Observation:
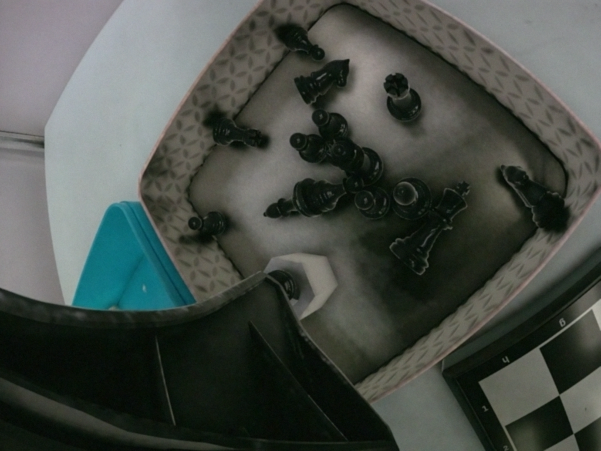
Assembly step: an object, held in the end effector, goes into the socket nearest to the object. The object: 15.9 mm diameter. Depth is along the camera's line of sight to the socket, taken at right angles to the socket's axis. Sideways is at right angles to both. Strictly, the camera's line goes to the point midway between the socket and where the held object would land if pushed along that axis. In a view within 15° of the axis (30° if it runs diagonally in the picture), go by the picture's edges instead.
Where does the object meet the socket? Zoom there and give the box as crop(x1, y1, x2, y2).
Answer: crop(220, 230, 320, 330)
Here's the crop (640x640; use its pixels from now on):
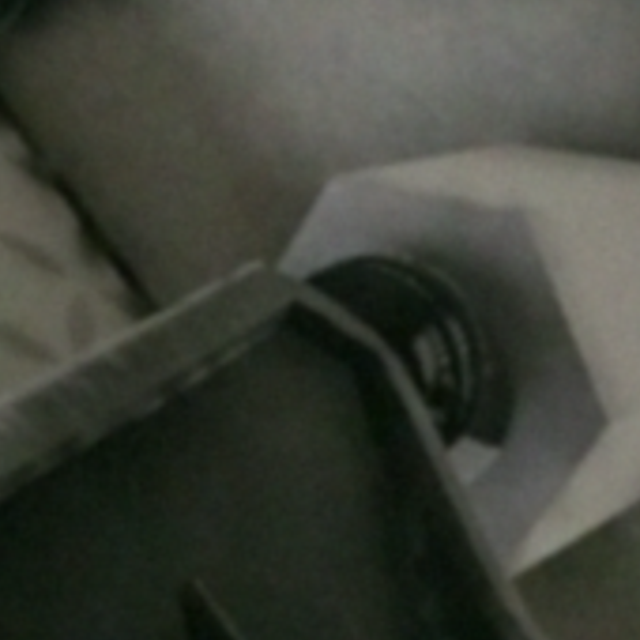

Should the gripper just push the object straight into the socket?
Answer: No. Swing the object's back end 5 degrees up in the image, pivoting on its leading end. Shift the object 2.2 mm down in the image. Then guide it straight in.

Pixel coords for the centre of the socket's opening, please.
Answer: x=410, y=381

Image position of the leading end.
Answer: x=391, y=356

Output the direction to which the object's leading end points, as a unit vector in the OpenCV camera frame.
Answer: [0.42, -0.08, 0.90]

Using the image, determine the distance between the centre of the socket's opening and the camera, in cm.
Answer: 14.4 cm

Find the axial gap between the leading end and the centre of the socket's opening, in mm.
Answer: 1.6 mm

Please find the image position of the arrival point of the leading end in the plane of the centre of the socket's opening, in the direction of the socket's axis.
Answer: x=402, y=353

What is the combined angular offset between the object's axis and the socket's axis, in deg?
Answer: 5 degrees
